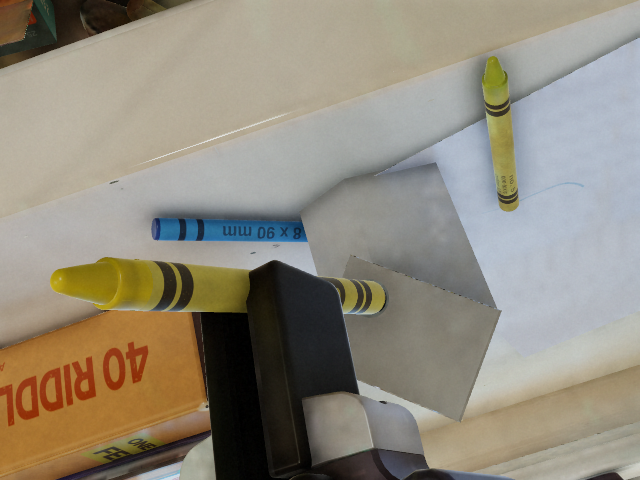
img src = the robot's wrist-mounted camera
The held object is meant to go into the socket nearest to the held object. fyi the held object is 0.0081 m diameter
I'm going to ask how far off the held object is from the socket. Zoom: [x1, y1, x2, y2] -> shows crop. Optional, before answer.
[330, 250, 430, 350]
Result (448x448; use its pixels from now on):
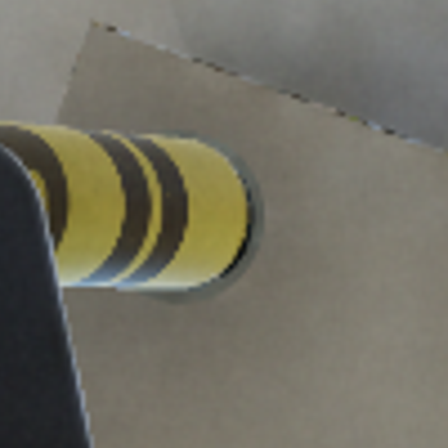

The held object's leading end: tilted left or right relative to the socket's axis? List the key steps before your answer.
Leading end at (186,213)
10 mm back along its center line: (93,208)
If it were straight, that would be at (158,211)
The difference has a component of 67.5 px left
At about 19.04 px/mm, that's 67.5 / 19.04 = 3.5 mm
Its back end leans asin(3.5 / 10) = 20° that way, so its leading end points right
So: Right

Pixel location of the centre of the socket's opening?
(178,216)

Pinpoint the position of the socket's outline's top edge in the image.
(178,141)

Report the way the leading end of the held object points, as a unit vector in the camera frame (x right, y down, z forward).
[0.55, 0.09, 0.83]

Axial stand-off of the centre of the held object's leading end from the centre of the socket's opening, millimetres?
Unclear when looking along the axis: probably 6 to 26 mm. A side view would help.

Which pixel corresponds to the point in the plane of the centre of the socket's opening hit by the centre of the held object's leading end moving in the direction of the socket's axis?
(239,216)

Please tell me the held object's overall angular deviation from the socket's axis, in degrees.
21
